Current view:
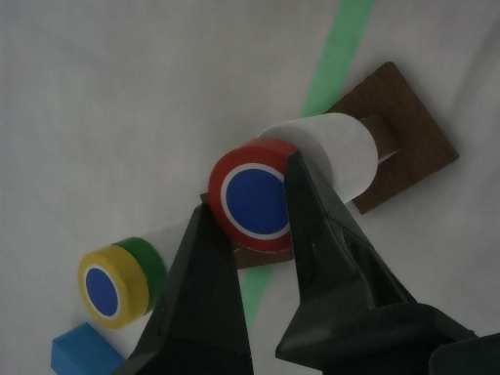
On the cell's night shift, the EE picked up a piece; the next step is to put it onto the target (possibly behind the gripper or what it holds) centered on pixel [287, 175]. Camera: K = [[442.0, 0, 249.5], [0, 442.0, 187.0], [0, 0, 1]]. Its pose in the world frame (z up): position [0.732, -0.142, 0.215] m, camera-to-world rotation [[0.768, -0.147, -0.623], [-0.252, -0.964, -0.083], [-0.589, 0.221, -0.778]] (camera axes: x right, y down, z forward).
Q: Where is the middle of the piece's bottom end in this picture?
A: [271, 188]
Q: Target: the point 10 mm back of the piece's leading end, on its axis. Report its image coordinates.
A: [261, 199]
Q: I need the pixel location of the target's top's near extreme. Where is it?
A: [331, 157]
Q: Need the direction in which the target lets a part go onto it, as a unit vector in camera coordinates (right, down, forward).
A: [0.59, -0.22, 0.78]
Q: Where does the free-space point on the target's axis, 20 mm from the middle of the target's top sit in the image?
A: [257, 187]
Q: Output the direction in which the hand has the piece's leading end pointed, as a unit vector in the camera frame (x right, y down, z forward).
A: [0.38, -0.37, 0.85]
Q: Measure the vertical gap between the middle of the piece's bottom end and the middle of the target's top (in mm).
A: 7.1 mm
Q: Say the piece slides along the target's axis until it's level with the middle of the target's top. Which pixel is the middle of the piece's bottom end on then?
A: [281, 184]
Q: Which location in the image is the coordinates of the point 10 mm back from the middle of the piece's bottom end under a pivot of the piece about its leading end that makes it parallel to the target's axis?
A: [255, 195]
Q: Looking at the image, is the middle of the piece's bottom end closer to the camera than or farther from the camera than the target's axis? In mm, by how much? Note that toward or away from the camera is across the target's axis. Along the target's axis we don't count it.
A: Farther, 4.2 mm
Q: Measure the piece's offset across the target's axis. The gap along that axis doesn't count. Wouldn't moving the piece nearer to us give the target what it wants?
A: Yes
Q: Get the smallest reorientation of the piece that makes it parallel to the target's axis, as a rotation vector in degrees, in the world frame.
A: [-11, -10, 0]
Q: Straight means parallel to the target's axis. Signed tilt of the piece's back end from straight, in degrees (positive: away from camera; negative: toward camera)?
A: -9°
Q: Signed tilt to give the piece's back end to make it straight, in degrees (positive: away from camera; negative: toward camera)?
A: +9°
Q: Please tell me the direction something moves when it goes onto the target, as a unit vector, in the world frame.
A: [0.00, 0.00, -1.00]
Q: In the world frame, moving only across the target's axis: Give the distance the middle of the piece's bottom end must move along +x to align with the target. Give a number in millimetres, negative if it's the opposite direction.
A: 3.8
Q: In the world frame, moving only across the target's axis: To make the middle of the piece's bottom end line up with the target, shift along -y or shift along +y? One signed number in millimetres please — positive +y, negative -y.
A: 3.0
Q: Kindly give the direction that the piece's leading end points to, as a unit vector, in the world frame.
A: [-0.18, 0.19, -0.97]
